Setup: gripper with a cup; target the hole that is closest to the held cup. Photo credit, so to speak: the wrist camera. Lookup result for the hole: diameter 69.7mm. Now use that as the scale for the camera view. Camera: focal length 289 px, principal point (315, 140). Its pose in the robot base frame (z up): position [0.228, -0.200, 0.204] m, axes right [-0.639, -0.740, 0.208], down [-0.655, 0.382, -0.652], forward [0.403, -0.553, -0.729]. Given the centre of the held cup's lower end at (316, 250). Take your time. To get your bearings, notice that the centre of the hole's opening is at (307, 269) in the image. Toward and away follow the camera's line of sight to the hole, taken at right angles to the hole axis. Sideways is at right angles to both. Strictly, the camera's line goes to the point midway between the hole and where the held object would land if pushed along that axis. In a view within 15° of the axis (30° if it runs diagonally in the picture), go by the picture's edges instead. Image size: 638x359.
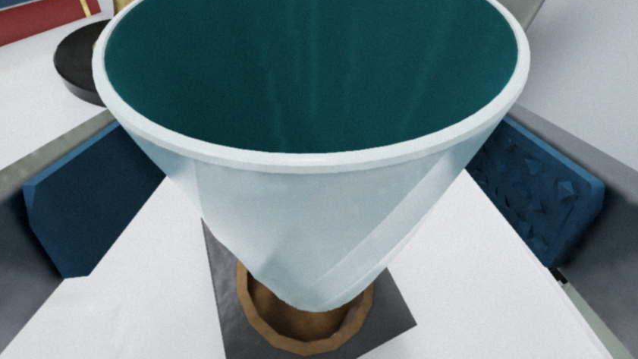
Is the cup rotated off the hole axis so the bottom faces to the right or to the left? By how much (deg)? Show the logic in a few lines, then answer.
Bottom at (316, 250)
50 mm back along its center line: (315, 200)
If it were straight, that would be at (342, 204)
The difference has a component of 24.8 px to the left
At about 2.47 px/mm, that's 24.8 / 2.47 = 10.0 mm
Its back end leans asin(10.0 / 50) = 12° that way, so its bottom points to the right
Final answer: right, 12 degrees
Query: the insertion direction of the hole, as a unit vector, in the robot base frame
[0.00, 0.00, -1.00]
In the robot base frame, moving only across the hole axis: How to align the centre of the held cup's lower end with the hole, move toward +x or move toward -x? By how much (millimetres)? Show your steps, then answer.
Move to the right ≈ 1.1 mm, along [-0.94, -0.34, 0.00]
Move away from the viewer ≈ -3.5 mm, along [0.34, -0.94, 0.00]
x: 1.1 × -0.94 + -3.5 × 0.34 = -2.2 mm
Final answer: -x, 2.2 mm
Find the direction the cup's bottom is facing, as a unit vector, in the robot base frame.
[-0.16, -0.15, -0.98]
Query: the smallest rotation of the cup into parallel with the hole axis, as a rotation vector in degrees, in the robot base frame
[9, -9, 0]
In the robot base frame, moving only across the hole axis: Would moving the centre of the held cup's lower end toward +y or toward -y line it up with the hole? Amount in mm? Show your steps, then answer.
Move to the right ≈ 1.1 mm, along [-0.94, -0.34, 0.00]
Move away from the viewer ≈ -3.5 mm, along [0.34, -0.94, 0.00]
y: 1.1 × -0.34 + -3.5 × -0.94 = 2.9 mm
Final answer: +y, 2.9 mm
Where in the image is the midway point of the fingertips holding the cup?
(313, 109)
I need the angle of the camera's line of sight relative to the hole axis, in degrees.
21 degrees
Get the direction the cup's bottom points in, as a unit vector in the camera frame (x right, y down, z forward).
[0.01, 0.68, 0.73]
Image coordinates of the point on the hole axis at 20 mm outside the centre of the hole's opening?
(315, 256)
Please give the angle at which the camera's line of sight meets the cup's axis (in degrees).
22 degrees
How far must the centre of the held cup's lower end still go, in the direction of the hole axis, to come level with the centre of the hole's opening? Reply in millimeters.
20.0 mm
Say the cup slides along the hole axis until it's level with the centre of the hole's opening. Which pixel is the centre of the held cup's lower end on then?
(309, 263)
